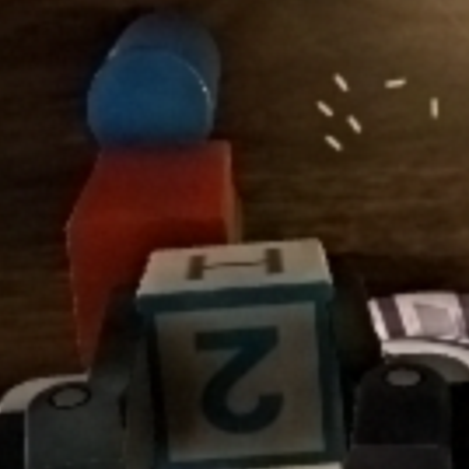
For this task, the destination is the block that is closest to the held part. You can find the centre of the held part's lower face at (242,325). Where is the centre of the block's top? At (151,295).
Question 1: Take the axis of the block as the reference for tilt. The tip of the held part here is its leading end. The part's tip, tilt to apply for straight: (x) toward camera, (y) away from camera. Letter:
x
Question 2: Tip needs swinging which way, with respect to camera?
Toward the camera.
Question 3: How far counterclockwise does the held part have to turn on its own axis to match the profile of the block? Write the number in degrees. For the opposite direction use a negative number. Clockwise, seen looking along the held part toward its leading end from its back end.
-1.6
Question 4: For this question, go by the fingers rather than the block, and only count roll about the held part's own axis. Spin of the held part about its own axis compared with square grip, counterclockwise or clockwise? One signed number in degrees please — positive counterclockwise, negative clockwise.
1.4
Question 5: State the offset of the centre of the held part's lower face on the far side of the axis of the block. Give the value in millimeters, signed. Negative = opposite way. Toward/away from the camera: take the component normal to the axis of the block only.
0.1
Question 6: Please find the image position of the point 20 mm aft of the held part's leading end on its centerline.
(241,360)
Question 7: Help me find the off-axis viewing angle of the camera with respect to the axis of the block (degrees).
21.7
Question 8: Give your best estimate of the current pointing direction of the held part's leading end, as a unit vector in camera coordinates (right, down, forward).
[0.00, -0.26, 0.97]
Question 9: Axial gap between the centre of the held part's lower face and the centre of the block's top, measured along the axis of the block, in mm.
9.1 mm
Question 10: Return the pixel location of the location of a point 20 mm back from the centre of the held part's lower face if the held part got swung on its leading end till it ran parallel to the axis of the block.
(241,371)
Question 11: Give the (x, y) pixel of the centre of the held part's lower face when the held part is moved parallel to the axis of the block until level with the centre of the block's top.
(242,306)
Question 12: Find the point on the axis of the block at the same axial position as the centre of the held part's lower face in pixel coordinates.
(147,314)
